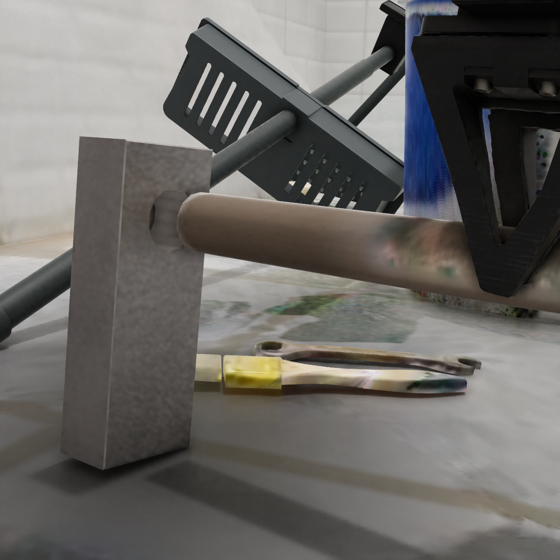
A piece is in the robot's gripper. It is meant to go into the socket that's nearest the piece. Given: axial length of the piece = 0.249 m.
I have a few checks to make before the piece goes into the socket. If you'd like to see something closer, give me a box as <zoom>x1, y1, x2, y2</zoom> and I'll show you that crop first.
<zoom>90, 50, 410, 370</zoom>
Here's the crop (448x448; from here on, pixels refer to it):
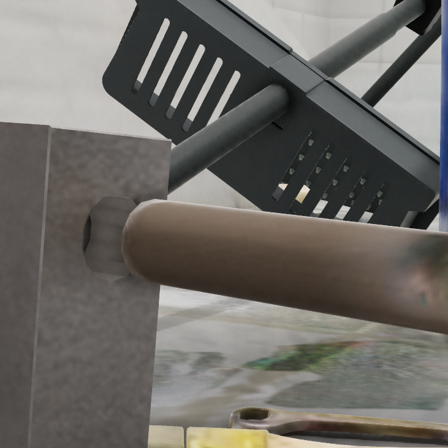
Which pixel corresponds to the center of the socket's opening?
(114, 237)
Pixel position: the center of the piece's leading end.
(150, 240)
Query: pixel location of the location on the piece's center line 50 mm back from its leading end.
(279, 258)
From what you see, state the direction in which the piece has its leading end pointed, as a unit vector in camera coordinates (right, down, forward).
[-0.79, -0.14, 0.59]
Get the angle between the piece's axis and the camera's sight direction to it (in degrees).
48°
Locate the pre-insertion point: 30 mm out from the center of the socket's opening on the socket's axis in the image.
(188, 248)
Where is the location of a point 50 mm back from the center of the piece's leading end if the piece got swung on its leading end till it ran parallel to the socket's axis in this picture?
(278, 258)
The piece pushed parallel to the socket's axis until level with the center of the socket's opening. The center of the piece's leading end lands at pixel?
(134, 238)
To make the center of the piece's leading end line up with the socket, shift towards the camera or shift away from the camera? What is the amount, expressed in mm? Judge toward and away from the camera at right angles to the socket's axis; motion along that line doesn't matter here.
towards, 9 mm
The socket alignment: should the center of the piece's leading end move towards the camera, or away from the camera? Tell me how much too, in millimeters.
towards, 9 mm
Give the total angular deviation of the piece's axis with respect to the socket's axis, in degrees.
0°
